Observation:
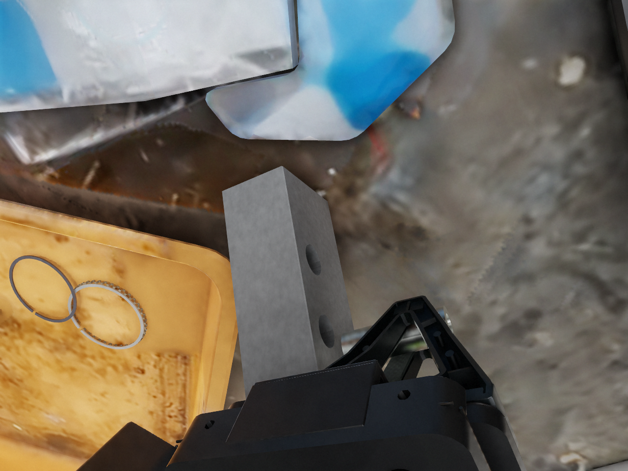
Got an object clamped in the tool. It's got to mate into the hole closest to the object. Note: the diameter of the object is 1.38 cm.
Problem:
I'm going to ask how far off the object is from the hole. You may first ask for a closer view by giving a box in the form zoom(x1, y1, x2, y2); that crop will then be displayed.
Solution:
zoom(290, 250, 460, 420)
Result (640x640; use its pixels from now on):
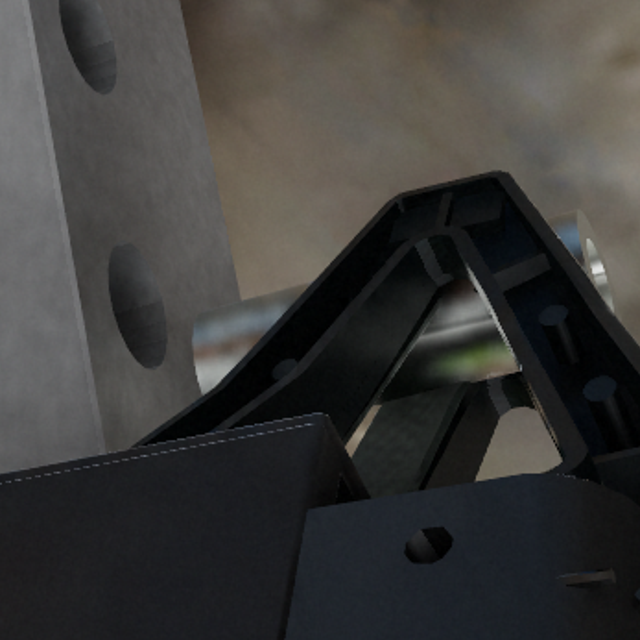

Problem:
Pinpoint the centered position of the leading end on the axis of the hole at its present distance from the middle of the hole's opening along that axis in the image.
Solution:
[203, 286]

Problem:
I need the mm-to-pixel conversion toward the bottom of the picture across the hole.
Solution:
9.1

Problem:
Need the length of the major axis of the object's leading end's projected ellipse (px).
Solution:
131 px

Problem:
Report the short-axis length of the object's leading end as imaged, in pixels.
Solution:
44 px

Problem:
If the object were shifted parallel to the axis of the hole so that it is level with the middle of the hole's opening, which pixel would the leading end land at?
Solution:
[153, 391]

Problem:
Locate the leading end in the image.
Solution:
[220, 374]

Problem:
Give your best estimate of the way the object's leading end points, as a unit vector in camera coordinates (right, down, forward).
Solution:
[-0.88, 0.32, 0.34]

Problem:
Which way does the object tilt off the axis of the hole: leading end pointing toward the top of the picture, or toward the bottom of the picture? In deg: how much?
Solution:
0 deg

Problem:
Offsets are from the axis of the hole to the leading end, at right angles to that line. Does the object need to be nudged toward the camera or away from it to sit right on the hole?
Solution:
Away from it

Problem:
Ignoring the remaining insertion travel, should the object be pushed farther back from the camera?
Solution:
Yes.

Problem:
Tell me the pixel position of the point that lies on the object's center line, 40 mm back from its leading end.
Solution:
[580, 282]

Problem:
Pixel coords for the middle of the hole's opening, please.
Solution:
[138, 304]

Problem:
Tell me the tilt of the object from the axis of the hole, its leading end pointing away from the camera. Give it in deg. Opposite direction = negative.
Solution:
-1
